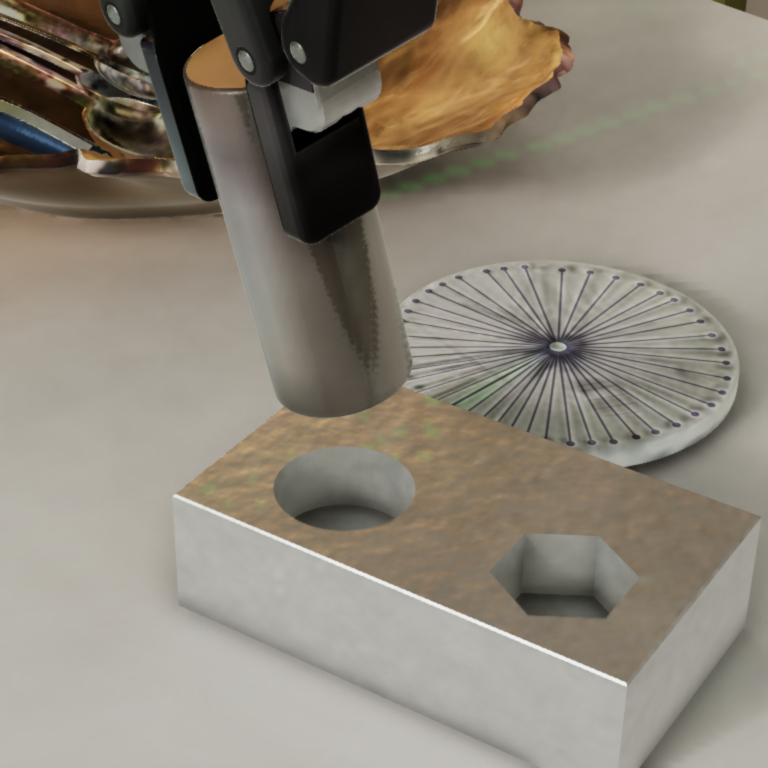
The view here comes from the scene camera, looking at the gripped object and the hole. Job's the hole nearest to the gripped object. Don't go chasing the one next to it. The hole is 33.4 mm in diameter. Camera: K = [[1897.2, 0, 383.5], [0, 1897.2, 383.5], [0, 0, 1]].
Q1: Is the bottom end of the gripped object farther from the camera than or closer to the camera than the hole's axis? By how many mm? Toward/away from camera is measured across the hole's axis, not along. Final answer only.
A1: 0 mm
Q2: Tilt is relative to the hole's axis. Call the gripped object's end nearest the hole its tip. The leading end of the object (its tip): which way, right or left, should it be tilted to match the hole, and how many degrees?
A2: Left, 12.3°
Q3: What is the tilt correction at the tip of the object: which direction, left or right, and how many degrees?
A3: Left, 12.3°
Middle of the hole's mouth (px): (344, 487)
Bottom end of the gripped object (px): (343, 375)
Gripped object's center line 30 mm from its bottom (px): (314, 265)
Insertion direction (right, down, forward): [-0.01, 0.84, 0.55]
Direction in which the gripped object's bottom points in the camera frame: [0.20, 0.80, 0.57]
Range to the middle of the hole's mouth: 44.8 cm
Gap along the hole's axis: 31 mm
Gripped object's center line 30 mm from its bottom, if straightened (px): (343, 260)
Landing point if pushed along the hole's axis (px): (343, 487)
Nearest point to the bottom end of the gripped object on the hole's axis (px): (344, 376)
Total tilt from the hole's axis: 12.4°
